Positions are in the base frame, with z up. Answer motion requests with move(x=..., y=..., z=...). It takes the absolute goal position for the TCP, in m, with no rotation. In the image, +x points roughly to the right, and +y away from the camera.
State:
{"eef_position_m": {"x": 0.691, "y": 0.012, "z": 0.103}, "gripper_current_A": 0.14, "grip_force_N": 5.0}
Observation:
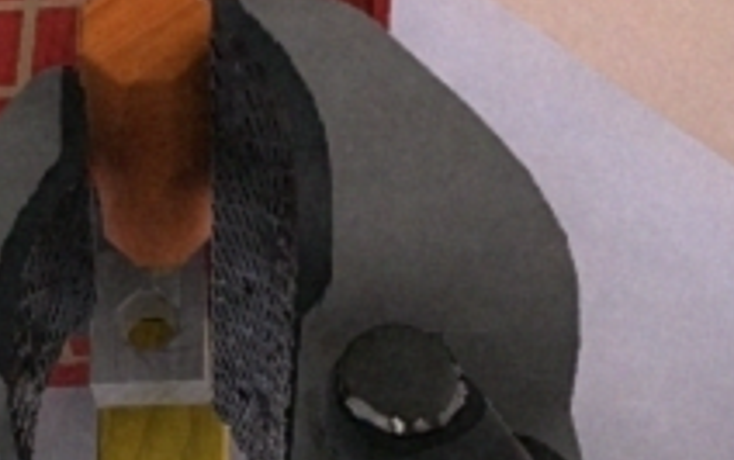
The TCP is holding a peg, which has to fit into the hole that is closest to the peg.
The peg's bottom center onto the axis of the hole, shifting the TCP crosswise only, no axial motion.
move(x=0.688, y=0.010, z=0.103)

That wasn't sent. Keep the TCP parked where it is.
move(x=0.691, y=0.012, z=0.103)
